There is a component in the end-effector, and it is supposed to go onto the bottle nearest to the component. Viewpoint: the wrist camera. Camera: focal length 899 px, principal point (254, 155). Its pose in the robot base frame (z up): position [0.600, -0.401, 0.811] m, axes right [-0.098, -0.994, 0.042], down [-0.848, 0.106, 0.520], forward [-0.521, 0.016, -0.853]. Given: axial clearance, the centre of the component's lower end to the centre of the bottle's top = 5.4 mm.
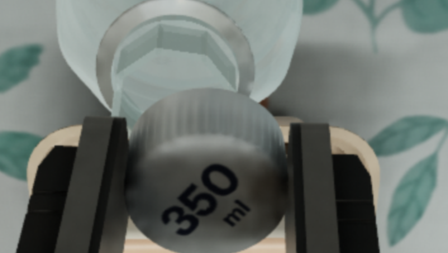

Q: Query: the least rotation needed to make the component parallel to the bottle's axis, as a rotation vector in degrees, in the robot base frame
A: [1, 8, 0]
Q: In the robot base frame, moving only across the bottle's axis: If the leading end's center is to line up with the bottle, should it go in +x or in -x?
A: +x
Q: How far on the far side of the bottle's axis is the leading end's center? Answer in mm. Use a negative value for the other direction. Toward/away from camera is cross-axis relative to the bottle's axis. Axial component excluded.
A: 6.6
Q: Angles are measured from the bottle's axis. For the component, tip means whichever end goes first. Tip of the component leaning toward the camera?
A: Yes
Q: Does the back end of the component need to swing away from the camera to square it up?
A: No
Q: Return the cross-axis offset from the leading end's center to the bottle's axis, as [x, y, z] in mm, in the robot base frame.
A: [7.6, 5.5, 0.0]
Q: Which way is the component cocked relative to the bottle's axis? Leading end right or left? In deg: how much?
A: Left, 1°
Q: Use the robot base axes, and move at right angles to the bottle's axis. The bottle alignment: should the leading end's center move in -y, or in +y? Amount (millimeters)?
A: +y, 5.5 mm
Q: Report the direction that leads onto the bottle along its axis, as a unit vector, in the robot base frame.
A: [0.00, 0.00, -1.00]
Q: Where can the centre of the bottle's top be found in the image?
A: (173, 105)
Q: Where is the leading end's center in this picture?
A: (206, 150)
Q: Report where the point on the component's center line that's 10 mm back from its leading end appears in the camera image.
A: (207, 185)
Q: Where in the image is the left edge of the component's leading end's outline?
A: (128, 148)
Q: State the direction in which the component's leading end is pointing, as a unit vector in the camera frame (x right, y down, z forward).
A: [-0.04, -0.63, 0.77]
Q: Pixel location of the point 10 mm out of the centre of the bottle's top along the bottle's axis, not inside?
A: (171, 131)
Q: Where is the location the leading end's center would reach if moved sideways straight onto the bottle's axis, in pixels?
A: (172, 119)
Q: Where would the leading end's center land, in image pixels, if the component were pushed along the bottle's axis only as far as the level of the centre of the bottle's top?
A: (207, 136)
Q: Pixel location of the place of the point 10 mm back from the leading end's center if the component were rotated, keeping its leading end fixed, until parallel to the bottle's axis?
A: (206, 179)
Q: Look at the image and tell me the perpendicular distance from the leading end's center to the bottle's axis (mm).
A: 9.4 mm
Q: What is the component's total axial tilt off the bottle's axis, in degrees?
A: 8°
